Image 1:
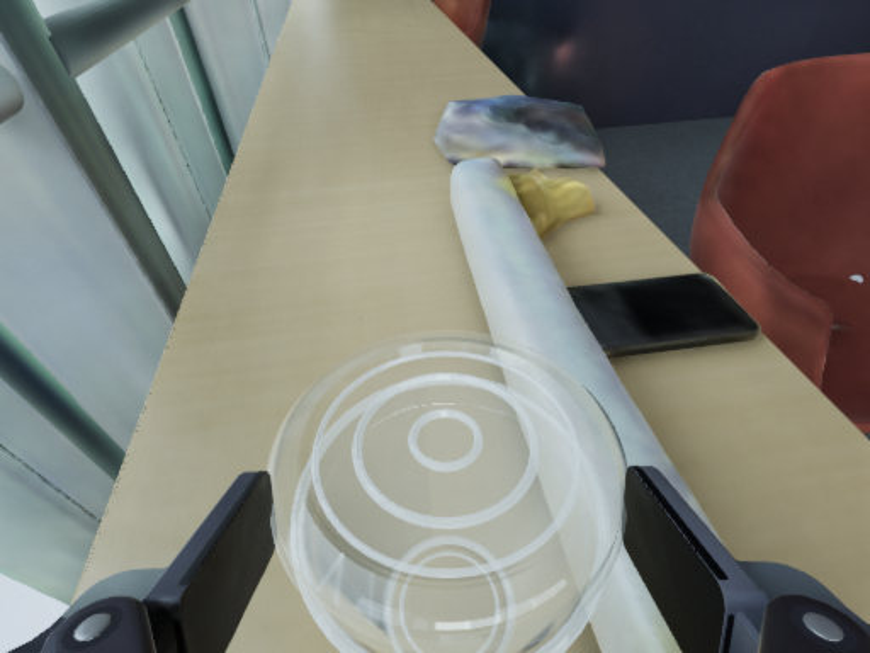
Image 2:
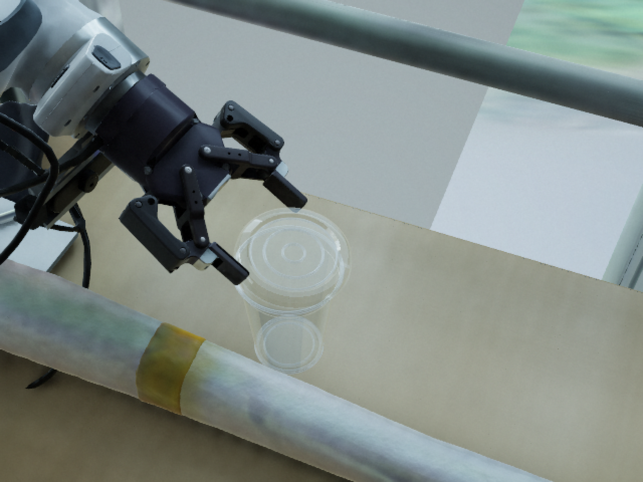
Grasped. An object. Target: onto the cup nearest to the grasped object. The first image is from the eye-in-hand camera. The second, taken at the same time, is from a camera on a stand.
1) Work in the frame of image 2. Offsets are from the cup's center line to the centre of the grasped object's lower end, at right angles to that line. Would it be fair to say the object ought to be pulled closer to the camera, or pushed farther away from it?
pushed
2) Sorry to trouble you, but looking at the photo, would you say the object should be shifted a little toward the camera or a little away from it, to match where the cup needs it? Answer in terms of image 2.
away
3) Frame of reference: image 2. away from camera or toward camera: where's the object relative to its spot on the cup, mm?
toward camera, 1.7 mm
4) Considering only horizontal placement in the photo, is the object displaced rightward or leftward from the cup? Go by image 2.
It's displaced rightward.
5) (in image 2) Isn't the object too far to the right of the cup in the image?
Yes
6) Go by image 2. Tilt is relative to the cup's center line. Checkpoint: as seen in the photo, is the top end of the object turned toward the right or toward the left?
right
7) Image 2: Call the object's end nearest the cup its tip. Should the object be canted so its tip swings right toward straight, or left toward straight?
Right
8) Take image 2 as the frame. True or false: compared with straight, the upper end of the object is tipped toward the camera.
True
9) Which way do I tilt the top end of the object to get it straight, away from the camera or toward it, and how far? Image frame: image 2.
Away from the camera, 3 degrees
